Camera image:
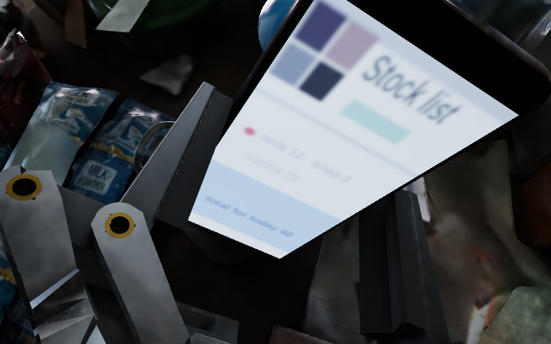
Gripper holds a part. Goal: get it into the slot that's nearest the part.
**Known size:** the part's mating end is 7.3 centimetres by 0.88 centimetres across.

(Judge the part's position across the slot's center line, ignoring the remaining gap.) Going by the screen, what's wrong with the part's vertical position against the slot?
It's high

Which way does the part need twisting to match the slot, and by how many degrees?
Counterclockwise, 3°

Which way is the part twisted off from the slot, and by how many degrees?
Clockwise, 3°

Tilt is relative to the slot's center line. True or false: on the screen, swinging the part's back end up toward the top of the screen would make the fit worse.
False

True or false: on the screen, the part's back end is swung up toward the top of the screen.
False

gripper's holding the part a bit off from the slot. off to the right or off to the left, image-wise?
to the left

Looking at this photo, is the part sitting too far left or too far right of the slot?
It's sitting too far left.

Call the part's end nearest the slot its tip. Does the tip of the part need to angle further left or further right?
Further left

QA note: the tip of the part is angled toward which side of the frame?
Right

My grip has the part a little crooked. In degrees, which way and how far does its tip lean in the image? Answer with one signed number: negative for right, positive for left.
-6°
